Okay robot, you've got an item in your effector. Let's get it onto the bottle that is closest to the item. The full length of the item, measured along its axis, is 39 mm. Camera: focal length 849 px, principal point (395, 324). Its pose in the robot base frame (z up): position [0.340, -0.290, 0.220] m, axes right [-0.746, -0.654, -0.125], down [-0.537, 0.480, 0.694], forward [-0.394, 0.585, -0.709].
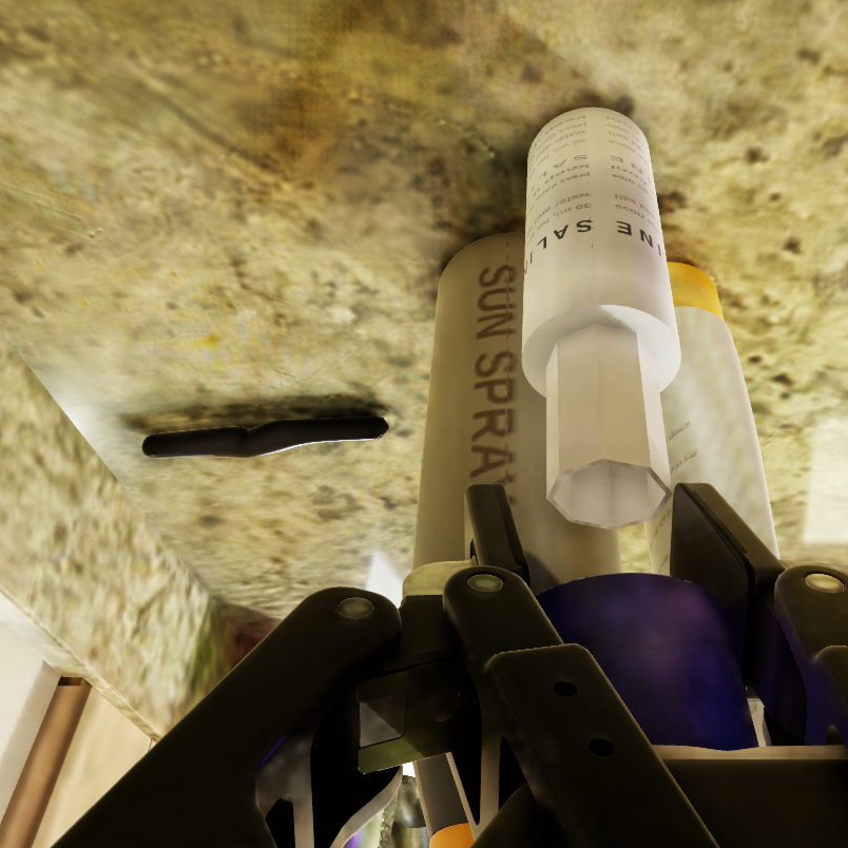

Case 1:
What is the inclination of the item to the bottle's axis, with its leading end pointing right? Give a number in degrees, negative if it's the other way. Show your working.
Leading end at (614, 625)
10 mm back along its center line: (625, 684)
If it were straight, that would be at (618, 684)
The difference has a component of 6.9 px right
At about 6.47 px/mm, that's 6.9 / 6.47 = 1.1 mm
Its rear end leans asin(1.1 / 10) = 6° that way, so its leading end points left
Answer: -6
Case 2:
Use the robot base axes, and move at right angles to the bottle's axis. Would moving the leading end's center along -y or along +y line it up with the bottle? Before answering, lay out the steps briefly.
Move right ≈ 0.3 mm, along [-0.60, -0.80, 0.00]
Move farther from the camera ≈ 3.8 mm, along [-0.80, 0.60, 0.00]
y: 0.3 × -0.8 + 3.8 × 0.6 = 2.0 mm
Answer: +y
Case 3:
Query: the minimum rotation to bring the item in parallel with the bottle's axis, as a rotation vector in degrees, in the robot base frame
[-5, 4, 0]
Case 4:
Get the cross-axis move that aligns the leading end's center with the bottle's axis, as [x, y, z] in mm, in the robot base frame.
[-3.2, 2.1, 0.0]
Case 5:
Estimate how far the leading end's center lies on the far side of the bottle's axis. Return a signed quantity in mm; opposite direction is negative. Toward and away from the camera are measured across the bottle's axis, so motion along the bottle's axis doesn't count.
-3.8
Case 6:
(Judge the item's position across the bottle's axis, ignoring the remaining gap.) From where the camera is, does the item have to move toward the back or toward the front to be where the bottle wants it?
back
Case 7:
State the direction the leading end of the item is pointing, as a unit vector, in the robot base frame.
[0.07, 0.08, -0.99]
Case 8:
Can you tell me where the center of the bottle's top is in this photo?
(608, 496)
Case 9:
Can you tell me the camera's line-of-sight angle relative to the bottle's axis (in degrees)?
55
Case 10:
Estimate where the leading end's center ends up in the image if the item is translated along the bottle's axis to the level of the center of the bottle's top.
(606, 484)
